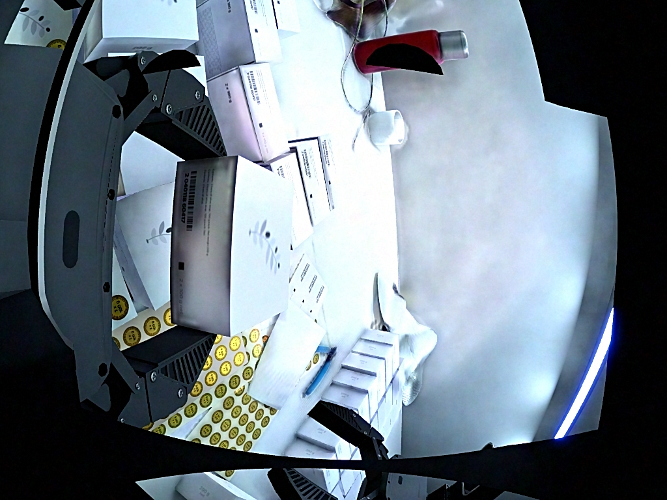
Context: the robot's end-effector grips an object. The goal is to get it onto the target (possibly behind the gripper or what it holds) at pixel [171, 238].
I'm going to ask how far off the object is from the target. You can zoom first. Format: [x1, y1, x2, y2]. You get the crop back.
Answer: [0, 80, 300, 380]
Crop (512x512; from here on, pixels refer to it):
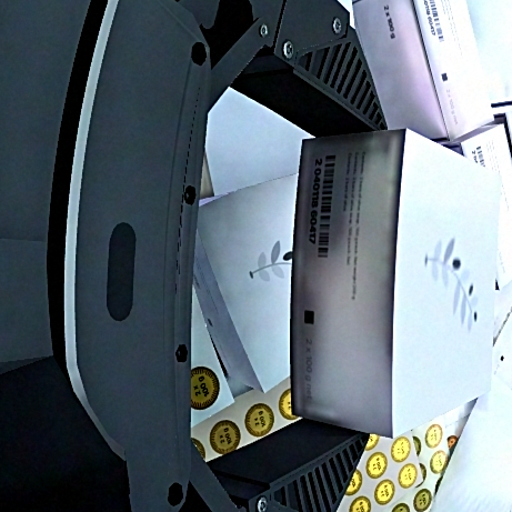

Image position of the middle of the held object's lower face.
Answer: x=359, y=278

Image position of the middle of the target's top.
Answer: x=292, y=270

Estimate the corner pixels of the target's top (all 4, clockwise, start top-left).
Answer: x=190, y=209, x=327, y=154, x=376, y=317, x=264, y=394

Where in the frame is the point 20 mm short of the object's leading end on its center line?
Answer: x=397, y=280

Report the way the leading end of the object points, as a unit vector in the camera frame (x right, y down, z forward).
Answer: [-0.97, -0.06, 0.24]

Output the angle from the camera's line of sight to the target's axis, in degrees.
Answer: 31

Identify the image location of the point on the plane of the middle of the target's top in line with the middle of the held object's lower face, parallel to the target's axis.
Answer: x=280, y=270

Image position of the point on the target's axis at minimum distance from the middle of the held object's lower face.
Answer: x=372, y=277

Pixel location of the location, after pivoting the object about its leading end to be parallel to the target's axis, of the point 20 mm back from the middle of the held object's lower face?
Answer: x=389, y=281

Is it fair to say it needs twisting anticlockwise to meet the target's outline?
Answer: Yes

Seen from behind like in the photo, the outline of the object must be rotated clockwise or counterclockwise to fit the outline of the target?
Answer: counterclockwise

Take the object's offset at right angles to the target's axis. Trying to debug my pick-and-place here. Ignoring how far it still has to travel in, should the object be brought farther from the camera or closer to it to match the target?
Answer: Farther

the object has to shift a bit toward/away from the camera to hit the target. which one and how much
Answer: away, 7 mm

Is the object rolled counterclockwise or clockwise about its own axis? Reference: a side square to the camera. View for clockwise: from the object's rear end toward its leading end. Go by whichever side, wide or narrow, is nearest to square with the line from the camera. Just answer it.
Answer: Counterclockwise

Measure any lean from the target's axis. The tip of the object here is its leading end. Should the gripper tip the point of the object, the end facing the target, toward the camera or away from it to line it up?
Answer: Away from it

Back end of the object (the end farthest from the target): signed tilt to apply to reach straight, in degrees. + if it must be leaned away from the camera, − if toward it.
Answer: -16°
